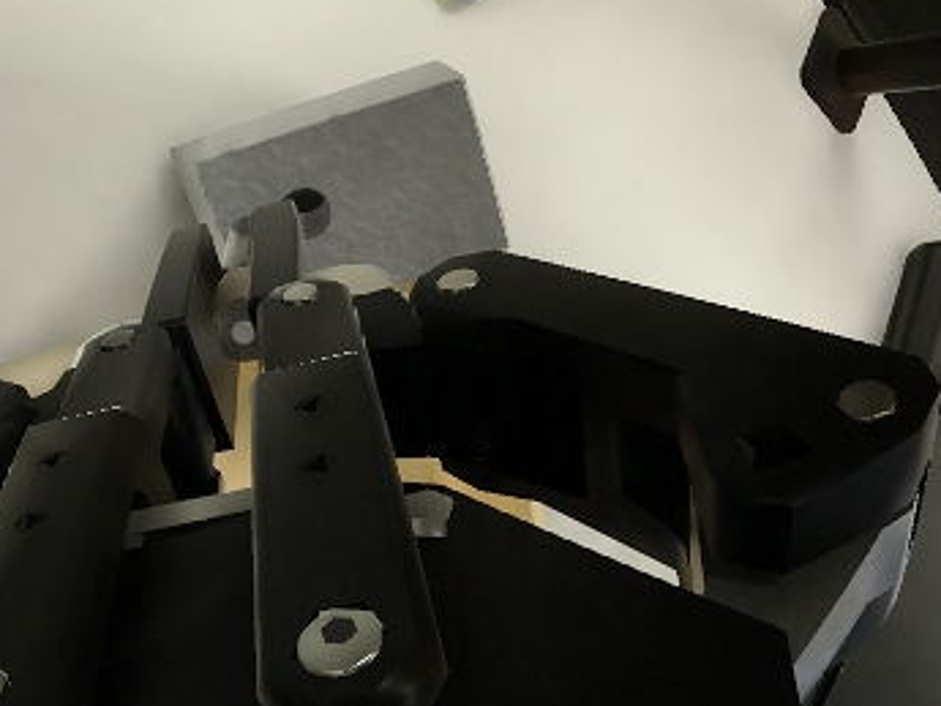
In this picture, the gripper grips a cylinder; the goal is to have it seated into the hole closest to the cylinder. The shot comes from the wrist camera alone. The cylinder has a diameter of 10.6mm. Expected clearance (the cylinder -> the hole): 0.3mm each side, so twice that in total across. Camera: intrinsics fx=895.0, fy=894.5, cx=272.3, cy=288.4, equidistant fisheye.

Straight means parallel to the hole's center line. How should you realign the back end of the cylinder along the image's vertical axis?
Tilt it up

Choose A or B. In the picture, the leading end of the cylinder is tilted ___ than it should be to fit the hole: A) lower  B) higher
B

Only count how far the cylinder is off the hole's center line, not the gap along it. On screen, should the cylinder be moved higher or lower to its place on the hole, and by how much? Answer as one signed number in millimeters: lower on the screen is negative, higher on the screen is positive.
+1.0 mm

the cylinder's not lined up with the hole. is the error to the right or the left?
to the left

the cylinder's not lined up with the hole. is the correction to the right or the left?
to the right
